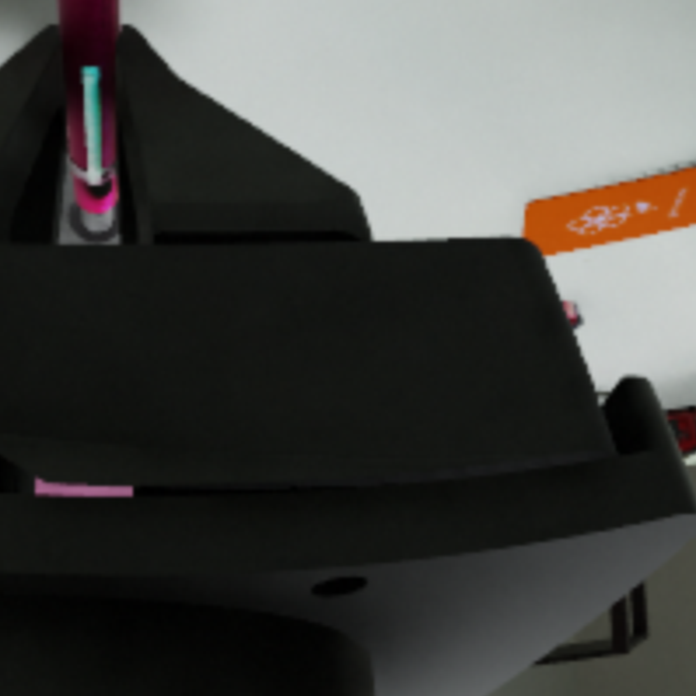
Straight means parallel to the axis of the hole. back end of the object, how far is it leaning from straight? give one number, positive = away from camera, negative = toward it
-3.5°
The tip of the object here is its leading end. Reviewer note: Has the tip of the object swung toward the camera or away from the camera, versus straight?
The tip has swung 3.5° away from the camera.
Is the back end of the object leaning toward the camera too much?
Yes
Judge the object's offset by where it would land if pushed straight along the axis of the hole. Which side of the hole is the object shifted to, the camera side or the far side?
The camera side, 1.4 mm.
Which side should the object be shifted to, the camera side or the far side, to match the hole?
The far side, 1.4 mm.
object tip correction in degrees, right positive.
-9.2
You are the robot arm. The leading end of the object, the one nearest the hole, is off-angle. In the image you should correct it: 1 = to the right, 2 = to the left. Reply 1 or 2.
2
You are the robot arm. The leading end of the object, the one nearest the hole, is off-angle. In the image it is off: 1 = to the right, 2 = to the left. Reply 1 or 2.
1
